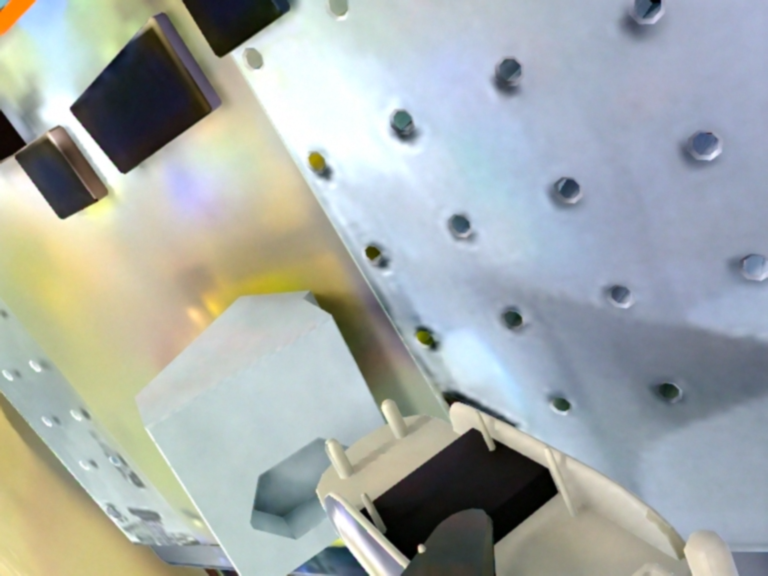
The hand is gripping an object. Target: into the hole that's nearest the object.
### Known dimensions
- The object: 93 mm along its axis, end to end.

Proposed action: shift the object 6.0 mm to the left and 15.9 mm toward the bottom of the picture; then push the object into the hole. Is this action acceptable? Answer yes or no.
No. Swing the object's back end 2.8 degrees to the left, pivoting on its leading end. Then make that move, and push it straight in.
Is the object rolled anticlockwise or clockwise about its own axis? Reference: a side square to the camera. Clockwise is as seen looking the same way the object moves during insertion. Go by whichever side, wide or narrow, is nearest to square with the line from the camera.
Clockwise
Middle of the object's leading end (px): (359, 444)
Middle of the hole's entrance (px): (307, 488)
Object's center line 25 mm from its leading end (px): (418, 489)
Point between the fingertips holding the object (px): (501, 563)
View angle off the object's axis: 31.1 degrees
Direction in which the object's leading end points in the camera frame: [-0.44, -0.13, 0.89]
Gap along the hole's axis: 17.3 mm
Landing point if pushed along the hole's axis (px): (331, 417)
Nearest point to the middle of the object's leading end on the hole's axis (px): (332, 522)
